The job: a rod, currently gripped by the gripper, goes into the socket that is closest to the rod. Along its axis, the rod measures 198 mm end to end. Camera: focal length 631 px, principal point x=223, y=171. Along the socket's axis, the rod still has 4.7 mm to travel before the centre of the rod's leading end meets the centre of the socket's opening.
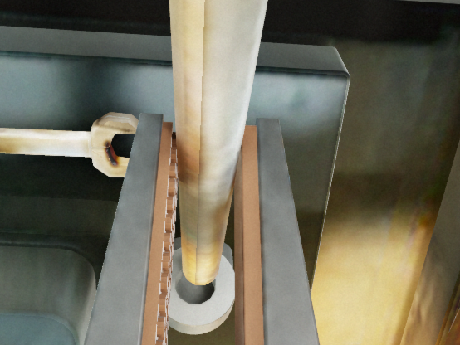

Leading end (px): x=200, y=267
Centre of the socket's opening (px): x=195, y=284
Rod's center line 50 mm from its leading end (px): x=203, y=225
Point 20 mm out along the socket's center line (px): x=196, y=267
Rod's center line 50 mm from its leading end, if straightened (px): x=205, y=214
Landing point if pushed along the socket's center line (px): x=200, y=271
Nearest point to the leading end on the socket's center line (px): x=195, y=280
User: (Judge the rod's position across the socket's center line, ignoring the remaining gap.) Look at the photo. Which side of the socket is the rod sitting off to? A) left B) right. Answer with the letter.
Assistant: B
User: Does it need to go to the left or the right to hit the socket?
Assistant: left
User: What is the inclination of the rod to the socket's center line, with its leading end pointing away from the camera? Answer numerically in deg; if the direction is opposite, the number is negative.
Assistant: 4
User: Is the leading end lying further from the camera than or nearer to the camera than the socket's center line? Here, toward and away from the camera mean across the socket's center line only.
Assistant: Further
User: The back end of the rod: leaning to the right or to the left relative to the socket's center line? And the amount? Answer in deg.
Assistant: 0°
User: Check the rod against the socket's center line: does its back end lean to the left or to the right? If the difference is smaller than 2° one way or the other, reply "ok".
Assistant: ok
